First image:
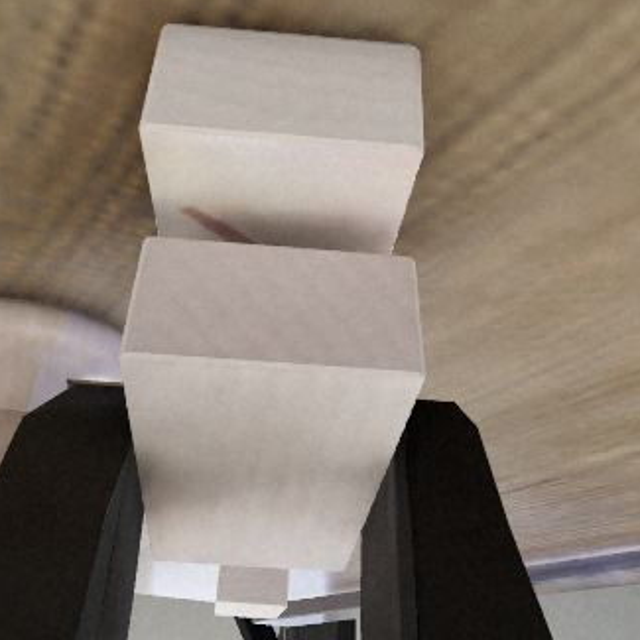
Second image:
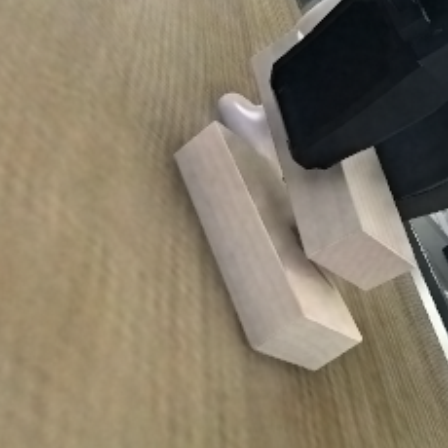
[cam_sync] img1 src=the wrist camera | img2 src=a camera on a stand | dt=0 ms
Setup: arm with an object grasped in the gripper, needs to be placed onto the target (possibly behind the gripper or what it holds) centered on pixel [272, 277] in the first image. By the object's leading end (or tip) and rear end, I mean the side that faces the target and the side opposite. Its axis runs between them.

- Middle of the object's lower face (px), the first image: [266, 380]
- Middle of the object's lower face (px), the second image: [305, 172]
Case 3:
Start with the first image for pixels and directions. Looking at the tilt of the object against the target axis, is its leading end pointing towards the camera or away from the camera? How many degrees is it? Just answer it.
Away, 9.1 degrees
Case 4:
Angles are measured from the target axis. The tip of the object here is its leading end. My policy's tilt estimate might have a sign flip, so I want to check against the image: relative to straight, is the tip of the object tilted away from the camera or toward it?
The tip is tilted away from the camera.
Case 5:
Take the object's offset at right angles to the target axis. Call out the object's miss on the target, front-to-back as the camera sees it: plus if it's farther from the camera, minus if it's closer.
+9.8 mm
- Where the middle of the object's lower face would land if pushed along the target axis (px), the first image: [272, 308]
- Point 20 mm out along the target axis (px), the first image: [259, 431]
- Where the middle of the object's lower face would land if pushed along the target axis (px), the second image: [273, 196]
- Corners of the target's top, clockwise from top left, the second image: [214, 117], [275, 161], [365, 342], [305, 314]
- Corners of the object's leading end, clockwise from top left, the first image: [143, 233], [416, 254], [345, 475], [166, 464]
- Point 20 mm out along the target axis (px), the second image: [353, 179]
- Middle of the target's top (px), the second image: [288, 226]
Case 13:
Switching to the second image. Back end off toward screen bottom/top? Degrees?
Toward screen bottom, 6.9°
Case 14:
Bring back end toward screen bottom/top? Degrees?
Toward screen top, 6.9°
